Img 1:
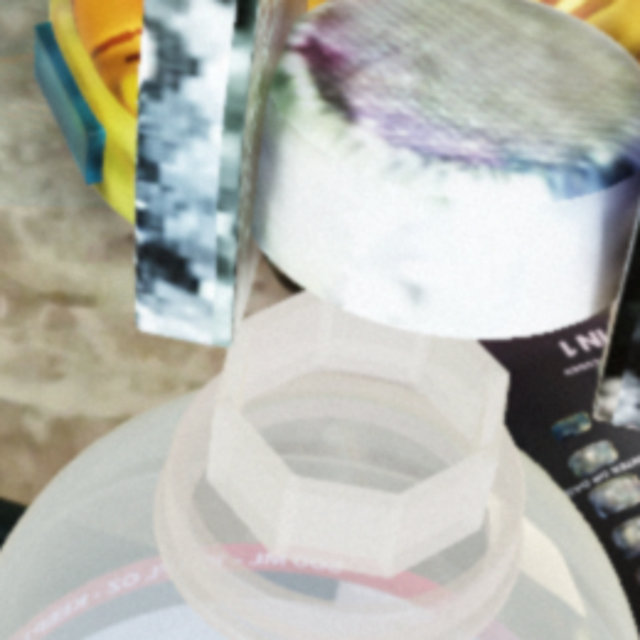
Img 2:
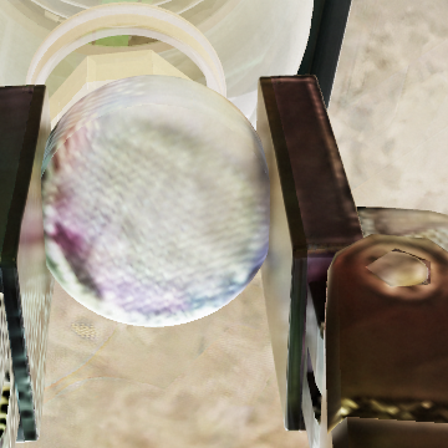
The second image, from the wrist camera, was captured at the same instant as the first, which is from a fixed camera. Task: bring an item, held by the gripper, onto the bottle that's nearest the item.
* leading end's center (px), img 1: [442, 218]
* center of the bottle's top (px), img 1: [363, 391]
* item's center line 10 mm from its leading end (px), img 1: [466, 87]
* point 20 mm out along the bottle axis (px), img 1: [402, 185]
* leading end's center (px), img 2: [153, 185]
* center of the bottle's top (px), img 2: [127, 148]
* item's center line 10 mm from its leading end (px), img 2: [154, 219]
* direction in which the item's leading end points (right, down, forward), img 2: [-0.01, -0.32, 0.95]
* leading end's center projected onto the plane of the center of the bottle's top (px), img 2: [149, 124]
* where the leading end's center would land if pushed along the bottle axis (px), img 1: [411, 366]
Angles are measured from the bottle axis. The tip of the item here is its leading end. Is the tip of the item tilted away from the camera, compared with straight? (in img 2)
Yes
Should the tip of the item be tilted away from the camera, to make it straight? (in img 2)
No
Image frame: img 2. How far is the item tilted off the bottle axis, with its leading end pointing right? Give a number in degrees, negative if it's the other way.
1
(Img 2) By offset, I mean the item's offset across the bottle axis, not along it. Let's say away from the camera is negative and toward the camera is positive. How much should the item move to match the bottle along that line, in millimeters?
-3.4 mm
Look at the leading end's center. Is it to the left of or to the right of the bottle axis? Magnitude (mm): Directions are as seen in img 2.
2.9 mm right
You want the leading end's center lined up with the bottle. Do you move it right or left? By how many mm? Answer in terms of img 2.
2.9 mm left
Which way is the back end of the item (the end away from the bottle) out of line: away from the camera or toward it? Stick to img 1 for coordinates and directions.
Away from the camera
